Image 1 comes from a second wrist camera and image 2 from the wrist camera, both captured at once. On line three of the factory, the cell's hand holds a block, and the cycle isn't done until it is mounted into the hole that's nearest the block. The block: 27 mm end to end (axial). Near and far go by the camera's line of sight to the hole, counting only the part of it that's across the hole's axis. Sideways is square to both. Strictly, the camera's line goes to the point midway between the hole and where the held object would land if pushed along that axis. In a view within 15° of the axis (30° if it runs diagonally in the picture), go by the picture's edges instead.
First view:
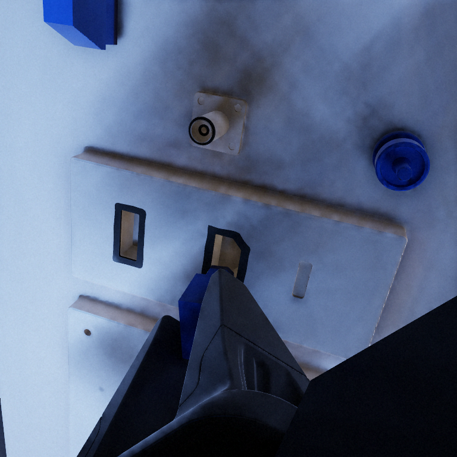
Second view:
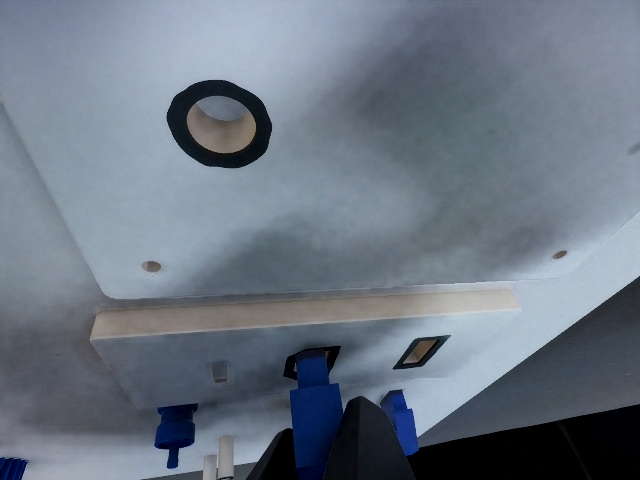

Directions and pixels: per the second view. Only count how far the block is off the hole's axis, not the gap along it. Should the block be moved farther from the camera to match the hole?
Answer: Yes
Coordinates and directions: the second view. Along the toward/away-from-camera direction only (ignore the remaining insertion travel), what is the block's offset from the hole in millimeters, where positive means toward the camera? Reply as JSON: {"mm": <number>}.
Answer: {"mm": 8.8}
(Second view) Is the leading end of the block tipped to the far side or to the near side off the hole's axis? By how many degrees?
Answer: 1° to the far side
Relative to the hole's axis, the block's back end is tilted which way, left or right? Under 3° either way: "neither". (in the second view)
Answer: neither
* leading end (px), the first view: (223, 287)
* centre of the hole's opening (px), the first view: (225, 260)
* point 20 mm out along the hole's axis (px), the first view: (206, 289)
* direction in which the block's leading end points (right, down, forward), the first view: [0.26, -0.38, 0.89]
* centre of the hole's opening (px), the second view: (310, 364)
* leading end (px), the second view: (310, 363)
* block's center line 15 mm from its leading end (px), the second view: (317, 419)
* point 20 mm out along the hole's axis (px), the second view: (320, 435)
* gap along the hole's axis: 3.0 mm
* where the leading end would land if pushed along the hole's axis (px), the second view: (309, 353)
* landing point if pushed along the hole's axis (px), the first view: (225, 283)
